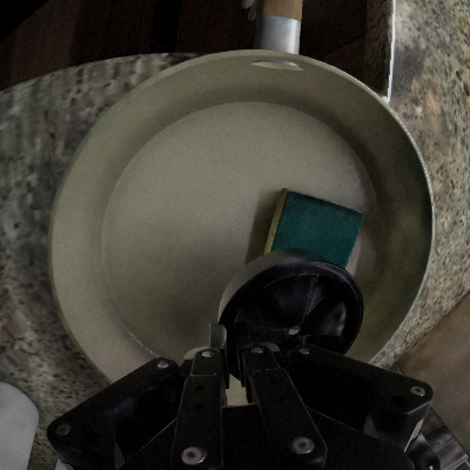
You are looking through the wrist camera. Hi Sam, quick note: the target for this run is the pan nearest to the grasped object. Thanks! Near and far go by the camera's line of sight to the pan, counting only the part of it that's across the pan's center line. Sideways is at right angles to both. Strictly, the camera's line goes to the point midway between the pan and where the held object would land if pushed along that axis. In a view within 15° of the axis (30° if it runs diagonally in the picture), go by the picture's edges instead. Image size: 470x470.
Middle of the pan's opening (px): [271, 287]
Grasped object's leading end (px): [285, 309]
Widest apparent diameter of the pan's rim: 389 px
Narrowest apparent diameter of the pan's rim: 354 px
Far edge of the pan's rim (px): [333, 389]
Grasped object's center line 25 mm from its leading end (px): [297, 329]
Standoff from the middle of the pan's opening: 5.0 mm
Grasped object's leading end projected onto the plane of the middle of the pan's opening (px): [282, 306]
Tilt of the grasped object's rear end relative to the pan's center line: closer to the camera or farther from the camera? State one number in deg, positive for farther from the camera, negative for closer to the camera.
-5
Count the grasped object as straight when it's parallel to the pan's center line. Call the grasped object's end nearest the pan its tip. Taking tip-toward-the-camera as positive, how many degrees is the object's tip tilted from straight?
-5 degrees
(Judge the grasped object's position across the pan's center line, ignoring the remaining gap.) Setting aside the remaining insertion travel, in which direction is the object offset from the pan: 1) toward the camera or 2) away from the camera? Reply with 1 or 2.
2
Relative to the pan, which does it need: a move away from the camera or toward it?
toward
